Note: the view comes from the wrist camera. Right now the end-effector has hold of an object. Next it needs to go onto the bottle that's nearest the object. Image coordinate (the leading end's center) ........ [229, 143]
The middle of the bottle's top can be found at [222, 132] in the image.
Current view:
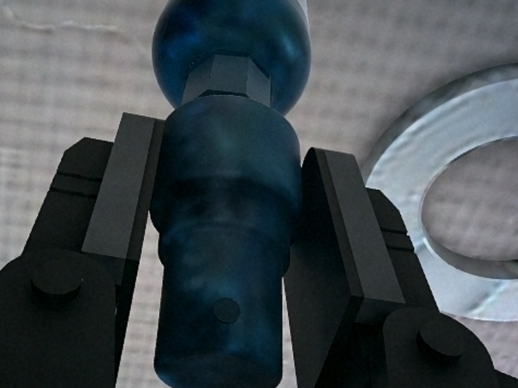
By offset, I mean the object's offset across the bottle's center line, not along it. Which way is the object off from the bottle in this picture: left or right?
right
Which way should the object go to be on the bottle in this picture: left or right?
left
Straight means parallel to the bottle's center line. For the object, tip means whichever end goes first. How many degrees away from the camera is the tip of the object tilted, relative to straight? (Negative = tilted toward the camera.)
-15°
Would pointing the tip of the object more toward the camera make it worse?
Yes
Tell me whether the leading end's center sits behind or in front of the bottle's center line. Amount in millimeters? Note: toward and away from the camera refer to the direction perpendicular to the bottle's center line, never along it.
7 mm in front
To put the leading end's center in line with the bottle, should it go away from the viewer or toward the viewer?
away
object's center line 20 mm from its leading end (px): [221, 238]
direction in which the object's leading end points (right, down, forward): [0.07, -0.73, 0.68]
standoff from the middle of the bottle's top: 15 mm
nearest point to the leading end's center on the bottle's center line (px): [217, 175]
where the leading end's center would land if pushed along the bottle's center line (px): [234, 101]
